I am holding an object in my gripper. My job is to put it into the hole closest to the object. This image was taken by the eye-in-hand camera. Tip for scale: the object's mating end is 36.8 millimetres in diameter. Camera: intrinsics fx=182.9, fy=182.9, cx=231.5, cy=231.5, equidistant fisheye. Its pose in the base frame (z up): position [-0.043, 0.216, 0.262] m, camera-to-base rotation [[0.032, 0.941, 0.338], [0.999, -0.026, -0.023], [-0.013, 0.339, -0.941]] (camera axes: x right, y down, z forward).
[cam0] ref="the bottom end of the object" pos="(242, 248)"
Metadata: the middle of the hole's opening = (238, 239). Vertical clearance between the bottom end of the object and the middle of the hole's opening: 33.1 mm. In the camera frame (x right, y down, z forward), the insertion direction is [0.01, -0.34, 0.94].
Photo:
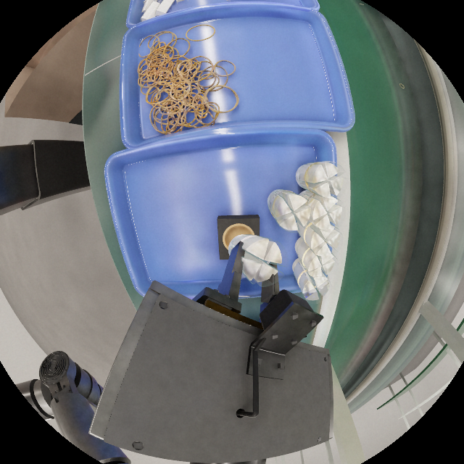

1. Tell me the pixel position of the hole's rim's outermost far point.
(239, 251)
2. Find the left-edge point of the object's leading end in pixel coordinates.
(228, 250)
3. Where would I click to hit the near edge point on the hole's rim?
(237, 225)
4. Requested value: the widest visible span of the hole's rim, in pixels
28 px
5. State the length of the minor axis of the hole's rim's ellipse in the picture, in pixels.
26 px
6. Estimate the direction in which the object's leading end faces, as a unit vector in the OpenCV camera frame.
[-0.23, -0.08, 0.97]
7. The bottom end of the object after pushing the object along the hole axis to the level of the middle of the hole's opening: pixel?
(241, 238)
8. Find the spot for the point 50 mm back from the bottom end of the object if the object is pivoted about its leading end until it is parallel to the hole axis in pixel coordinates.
(244, 269)
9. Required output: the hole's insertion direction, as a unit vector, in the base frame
[0.00, 0.00, -1.00]
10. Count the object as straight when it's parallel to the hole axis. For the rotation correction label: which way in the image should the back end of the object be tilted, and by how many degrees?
Left, 15°
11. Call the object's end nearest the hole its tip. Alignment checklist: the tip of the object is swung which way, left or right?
left
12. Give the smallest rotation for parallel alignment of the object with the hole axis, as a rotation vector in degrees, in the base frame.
[14, 14, 0]
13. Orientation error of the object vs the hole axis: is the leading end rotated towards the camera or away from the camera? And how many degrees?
Away, 14°
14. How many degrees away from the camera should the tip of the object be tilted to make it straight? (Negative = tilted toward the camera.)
-14°
